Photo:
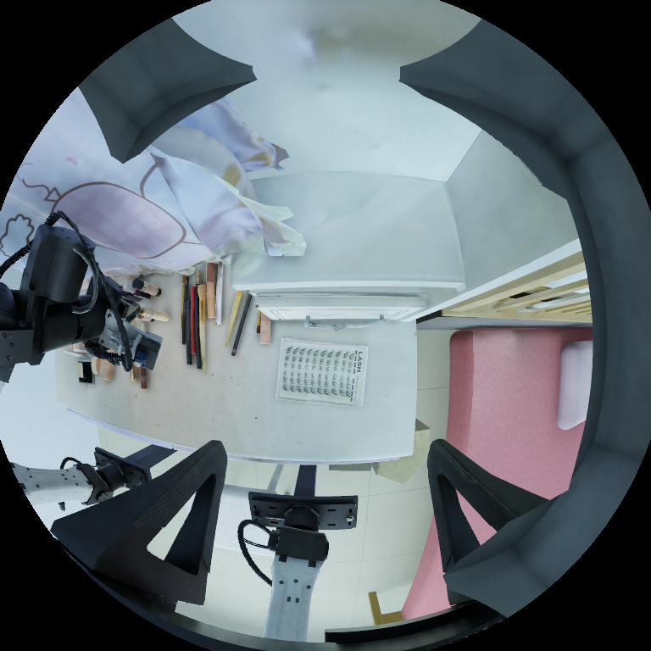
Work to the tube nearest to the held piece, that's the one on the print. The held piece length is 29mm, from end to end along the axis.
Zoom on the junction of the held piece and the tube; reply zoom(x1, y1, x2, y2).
zoom(100, 270, 200, 370)
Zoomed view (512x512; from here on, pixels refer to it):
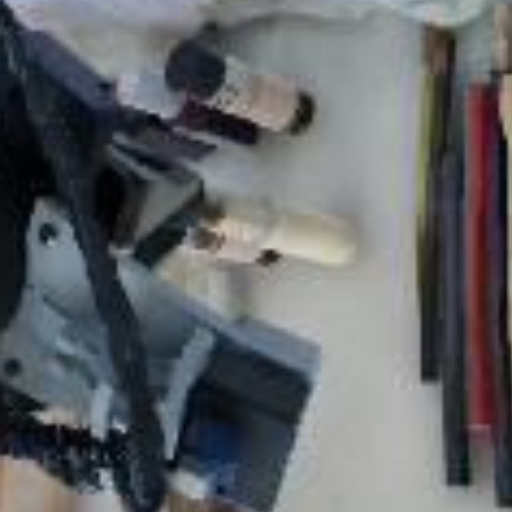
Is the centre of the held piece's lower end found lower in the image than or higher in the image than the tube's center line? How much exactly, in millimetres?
higher, 0.9 mm
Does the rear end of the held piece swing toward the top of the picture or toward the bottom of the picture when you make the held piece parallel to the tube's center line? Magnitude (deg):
Can't tell exactly from this view: probably between 8.0° up and 21.0° down. A closer look or another angle would help.
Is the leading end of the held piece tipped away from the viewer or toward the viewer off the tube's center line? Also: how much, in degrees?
Can't tell exactly from this view: probably between 27.0° toward and 3.0° away. I'd look again from closer, or from another side.
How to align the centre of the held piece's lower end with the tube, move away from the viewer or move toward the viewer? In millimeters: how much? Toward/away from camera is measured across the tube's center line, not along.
Unclear from this view: somewhere between 11.0 mm toward and 1.0 mm toward. A closer look or another angle would help.
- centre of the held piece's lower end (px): [193, 201]
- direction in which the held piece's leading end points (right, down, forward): [0.19, 0.07, 0.98]
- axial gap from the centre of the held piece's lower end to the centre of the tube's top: 4.6 mm
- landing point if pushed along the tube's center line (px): [202, 204]
